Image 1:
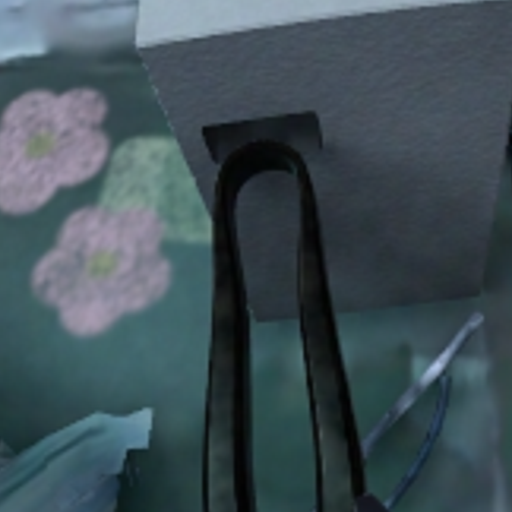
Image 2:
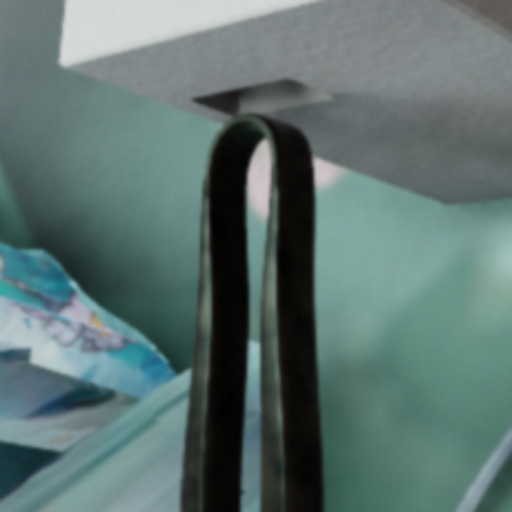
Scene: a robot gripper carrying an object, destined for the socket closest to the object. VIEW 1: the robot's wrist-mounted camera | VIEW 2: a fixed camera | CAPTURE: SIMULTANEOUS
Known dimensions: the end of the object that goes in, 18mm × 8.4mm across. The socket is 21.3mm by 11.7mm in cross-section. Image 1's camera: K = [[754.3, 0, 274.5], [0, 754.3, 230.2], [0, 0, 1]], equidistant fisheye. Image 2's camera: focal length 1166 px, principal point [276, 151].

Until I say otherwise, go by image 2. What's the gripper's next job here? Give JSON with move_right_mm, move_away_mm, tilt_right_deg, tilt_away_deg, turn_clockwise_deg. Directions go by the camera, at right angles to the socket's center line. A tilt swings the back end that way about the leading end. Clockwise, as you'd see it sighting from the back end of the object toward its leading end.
{"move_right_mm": 0.1, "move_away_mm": -0.2, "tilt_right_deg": -2, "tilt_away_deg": -2, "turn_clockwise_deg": 4}
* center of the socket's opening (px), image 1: [263, 138]
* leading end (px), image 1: [262, 151]
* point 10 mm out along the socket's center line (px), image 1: [265, 182]
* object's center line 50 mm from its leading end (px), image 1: [281, 425]
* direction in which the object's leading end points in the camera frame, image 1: [-0.06, -0.87, 0.48]
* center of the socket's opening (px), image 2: [261, 98]
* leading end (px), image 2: [259, 117]
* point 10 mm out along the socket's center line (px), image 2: [257, 160]
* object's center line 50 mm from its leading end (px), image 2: [251, 444]
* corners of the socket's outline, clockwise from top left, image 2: [187, 99], [289, 77], [337, 98], [236, 117]
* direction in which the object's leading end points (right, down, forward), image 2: [0.02, -0.97, 0.22]
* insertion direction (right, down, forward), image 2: [0.05, -0.97, 0.25]
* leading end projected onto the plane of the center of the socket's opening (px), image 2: [260, 99]
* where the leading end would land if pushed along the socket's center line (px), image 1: [262, 138]
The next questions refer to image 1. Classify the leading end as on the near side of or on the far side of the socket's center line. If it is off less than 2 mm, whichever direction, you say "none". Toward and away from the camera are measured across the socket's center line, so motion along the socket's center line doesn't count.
none
